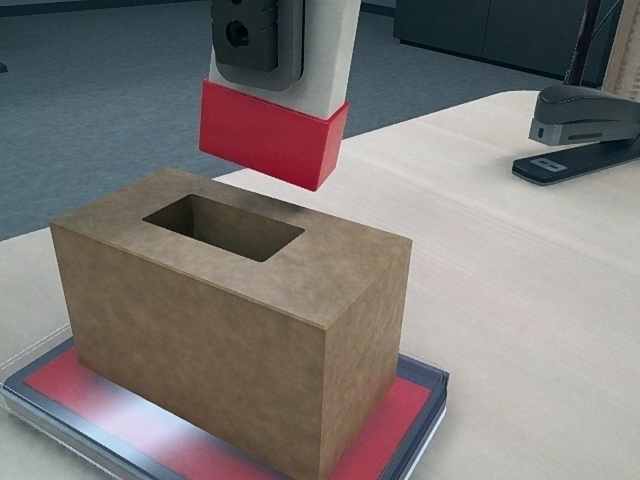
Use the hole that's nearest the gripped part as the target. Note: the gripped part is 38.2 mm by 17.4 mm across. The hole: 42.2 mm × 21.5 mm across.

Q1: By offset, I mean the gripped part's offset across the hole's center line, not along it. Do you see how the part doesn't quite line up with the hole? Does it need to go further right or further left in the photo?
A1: It needs to go further left.
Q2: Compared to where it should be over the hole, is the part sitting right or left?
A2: right
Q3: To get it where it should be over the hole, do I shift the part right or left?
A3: left
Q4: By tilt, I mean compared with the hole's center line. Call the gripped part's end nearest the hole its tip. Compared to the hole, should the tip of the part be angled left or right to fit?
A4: Right.
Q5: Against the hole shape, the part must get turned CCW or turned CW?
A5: CW
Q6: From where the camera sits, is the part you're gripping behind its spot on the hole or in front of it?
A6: Behind
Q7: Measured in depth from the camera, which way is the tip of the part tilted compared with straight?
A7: Away from the camera
